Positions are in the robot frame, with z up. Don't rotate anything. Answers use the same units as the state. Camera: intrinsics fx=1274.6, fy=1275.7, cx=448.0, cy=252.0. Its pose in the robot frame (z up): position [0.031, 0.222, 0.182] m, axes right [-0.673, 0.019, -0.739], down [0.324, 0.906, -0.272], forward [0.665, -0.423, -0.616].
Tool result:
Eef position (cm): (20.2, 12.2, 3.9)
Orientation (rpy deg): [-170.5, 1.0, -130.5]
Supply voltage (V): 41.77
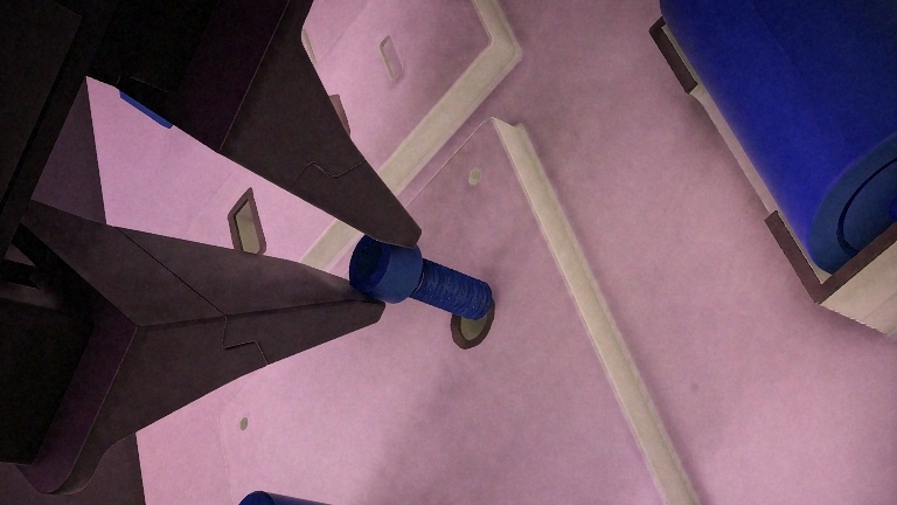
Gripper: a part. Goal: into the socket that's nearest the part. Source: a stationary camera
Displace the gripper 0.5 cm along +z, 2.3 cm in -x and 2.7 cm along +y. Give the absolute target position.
(17.9, 14.9, 4.4)
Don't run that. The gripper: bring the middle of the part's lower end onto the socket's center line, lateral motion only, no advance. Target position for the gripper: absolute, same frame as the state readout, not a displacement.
(20.5, 12.5, 3.9)
